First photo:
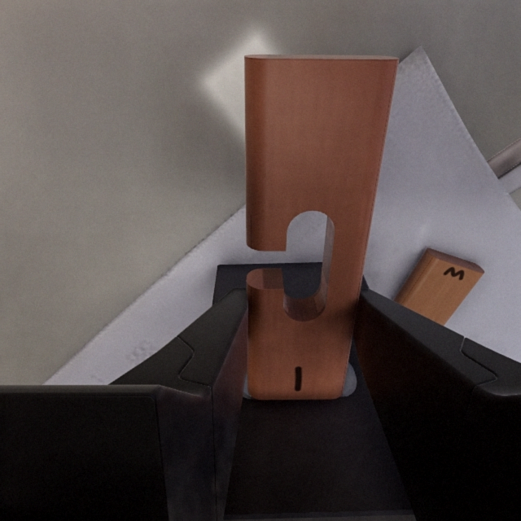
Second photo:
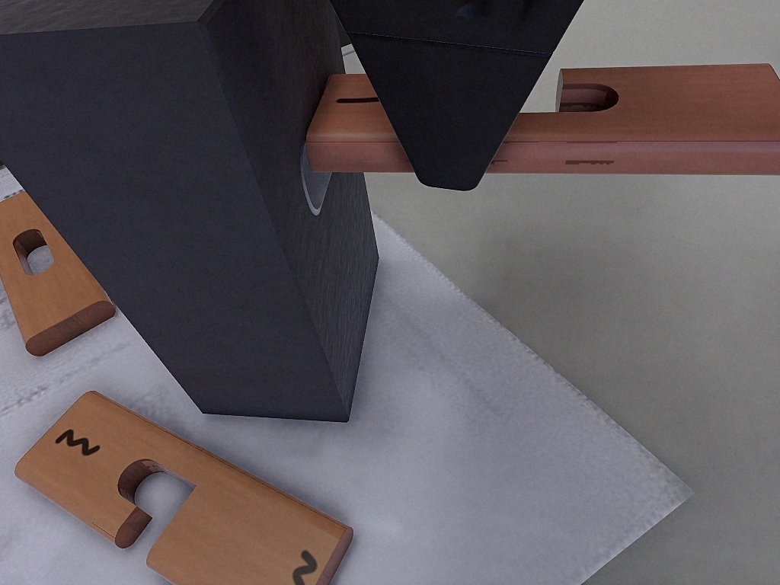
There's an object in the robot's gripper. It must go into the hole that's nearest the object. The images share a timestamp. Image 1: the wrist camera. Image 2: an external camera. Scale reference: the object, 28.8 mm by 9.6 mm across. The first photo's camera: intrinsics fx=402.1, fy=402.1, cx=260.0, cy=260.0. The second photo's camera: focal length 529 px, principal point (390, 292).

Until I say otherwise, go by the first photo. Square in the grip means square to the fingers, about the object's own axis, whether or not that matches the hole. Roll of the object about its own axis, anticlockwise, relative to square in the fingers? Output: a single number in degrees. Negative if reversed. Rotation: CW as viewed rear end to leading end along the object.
0
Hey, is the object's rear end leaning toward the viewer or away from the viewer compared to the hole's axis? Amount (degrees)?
Away, 1°
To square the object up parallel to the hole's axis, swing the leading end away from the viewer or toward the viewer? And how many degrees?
Away, 1°
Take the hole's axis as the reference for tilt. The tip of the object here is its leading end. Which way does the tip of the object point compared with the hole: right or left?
Left
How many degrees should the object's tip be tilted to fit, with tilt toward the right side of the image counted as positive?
2°
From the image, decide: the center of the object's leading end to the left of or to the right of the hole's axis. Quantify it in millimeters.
Right, 0.2 mm
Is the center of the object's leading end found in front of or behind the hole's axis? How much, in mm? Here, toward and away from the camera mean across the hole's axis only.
In front, 5.1 mm
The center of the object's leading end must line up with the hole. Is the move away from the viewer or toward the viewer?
Away
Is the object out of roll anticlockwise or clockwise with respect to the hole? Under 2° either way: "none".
none
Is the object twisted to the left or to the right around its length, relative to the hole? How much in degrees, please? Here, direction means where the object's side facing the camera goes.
0°
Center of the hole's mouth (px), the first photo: (295, 376)
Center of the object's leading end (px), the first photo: (295, 386)
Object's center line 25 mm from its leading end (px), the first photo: (300, 322)
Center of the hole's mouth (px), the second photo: (324, 142)
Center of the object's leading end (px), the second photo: (324, 121)
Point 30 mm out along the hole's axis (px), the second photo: (458, 139)
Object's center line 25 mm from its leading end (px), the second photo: (438, 120)
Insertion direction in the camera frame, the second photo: [-0.99, -0.02, 0.16]
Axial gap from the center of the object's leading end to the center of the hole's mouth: 1.0 mm
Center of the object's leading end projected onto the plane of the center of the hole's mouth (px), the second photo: (320, 121)
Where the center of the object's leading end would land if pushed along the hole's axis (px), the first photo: (295, 388)
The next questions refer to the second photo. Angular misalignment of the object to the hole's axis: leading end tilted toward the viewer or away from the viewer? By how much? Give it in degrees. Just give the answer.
Away, 1°
